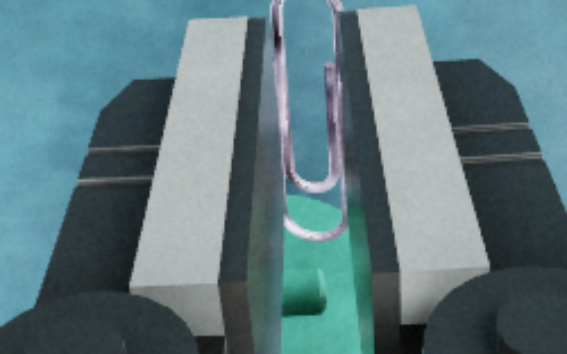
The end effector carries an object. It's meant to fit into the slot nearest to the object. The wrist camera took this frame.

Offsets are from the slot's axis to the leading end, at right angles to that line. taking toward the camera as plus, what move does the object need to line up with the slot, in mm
+2 mm
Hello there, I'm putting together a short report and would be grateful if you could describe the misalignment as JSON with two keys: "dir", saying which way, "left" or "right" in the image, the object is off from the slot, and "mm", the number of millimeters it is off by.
{"dir": "right", "mm": 6}
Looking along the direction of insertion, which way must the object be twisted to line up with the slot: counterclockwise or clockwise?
counterclockwise
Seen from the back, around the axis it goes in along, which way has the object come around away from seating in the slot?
Clockwise
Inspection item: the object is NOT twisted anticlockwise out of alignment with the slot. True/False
True
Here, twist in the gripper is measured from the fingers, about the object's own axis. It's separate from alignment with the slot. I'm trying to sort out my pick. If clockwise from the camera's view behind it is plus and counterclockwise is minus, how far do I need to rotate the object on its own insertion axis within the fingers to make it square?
-12°
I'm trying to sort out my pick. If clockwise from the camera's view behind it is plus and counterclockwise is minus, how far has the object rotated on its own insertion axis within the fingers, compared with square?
12°
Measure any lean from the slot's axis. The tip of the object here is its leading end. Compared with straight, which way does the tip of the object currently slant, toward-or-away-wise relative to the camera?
Toward the camera
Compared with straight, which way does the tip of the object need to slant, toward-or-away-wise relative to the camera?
Away from the camera
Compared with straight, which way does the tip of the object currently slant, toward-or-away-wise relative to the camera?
Toward the camera
